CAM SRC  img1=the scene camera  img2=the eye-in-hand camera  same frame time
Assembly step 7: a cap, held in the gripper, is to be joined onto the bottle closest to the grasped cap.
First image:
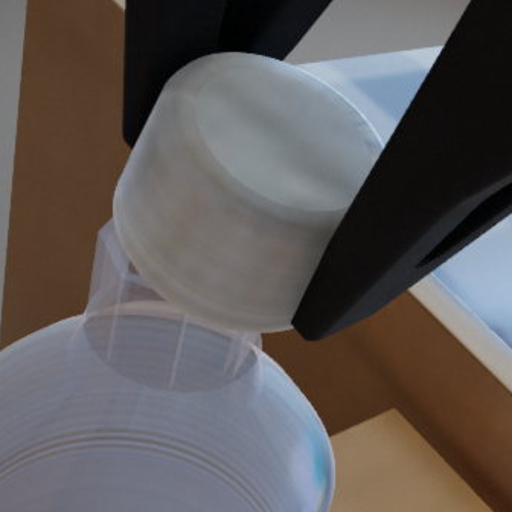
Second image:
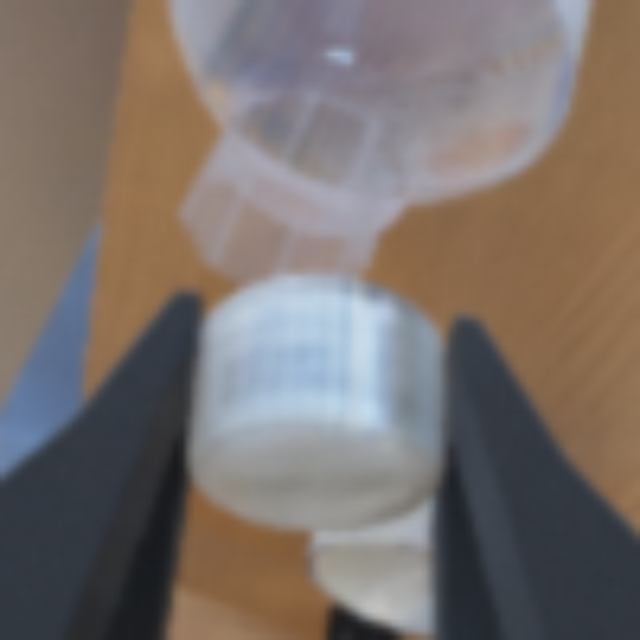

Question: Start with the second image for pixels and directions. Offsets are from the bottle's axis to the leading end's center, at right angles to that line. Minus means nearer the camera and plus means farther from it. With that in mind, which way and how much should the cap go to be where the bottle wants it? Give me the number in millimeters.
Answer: -3 mm
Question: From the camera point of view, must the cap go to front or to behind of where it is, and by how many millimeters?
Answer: To front, 3 mm
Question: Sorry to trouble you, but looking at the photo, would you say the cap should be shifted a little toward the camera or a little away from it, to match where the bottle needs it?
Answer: toward
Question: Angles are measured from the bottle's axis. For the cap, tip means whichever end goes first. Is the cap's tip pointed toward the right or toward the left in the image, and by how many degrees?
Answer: Toward the left, 15°
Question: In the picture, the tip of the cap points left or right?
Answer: left
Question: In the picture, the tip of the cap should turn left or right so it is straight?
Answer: right
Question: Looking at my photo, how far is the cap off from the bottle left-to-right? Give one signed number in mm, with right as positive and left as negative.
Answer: +10 mm
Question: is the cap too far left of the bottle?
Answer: no
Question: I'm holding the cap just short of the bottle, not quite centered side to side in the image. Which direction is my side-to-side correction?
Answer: Leftward.
